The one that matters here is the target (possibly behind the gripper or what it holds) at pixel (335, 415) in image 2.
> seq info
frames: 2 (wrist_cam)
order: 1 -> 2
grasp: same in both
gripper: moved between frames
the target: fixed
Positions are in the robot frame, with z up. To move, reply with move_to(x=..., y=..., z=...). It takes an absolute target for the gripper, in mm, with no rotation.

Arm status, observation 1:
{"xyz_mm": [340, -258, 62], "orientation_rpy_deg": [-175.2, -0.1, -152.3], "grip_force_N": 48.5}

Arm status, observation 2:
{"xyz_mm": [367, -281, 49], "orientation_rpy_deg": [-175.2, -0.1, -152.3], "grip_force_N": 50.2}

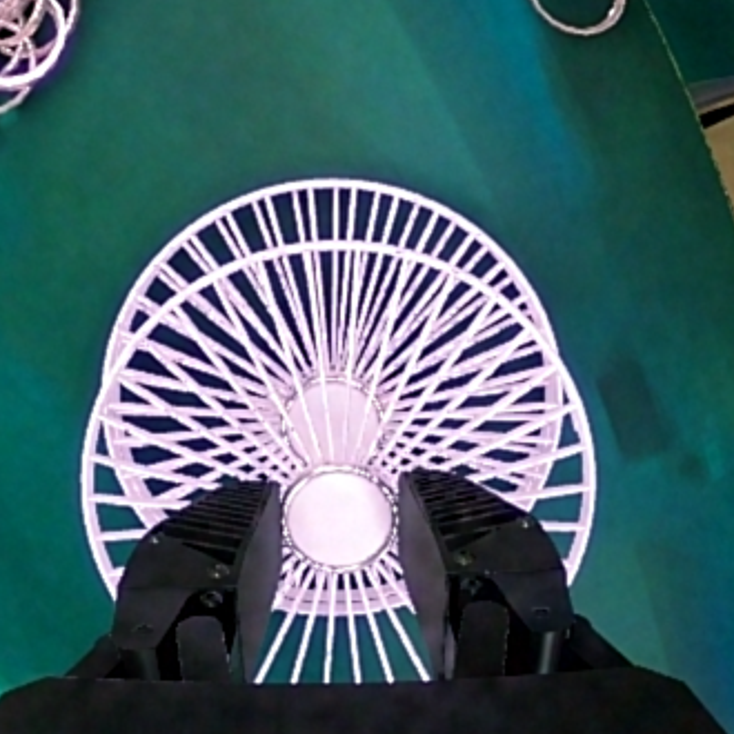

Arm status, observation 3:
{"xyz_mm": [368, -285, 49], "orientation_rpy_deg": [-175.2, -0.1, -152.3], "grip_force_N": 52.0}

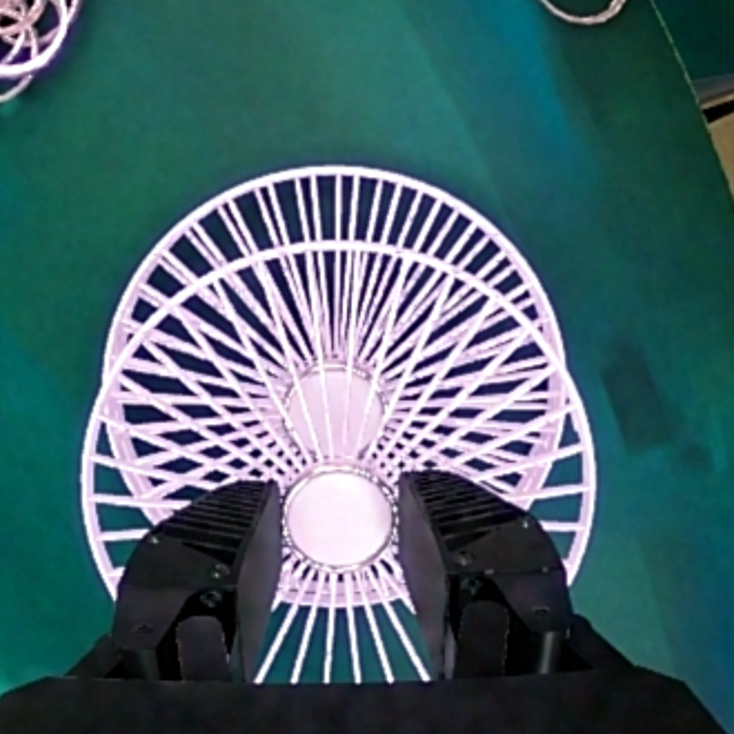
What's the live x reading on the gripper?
368 mm
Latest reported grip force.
52.0 N
